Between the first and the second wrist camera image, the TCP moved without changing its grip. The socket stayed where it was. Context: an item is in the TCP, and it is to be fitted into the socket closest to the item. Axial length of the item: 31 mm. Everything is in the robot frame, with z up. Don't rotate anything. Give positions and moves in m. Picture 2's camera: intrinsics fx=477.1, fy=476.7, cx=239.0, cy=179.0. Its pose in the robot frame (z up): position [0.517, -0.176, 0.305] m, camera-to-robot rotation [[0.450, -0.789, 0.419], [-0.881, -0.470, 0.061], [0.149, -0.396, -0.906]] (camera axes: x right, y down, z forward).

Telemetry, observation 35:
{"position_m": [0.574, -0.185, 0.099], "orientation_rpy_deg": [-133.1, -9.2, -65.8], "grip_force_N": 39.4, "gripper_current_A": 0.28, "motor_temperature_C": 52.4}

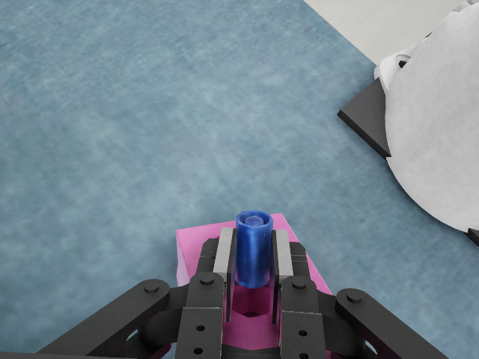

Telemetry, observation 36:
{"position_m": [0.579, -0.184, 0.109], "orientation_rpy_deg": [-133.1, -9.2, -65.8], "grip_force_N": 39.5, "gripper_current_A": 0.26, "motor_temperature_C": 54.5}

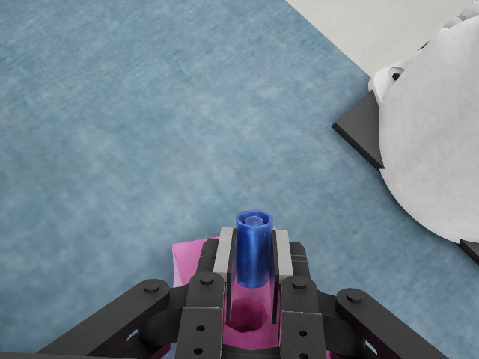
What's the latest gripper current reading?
0.26 A

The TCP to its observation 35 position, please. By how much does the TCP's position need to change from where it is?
[-0.005, -0.001, -0.010]
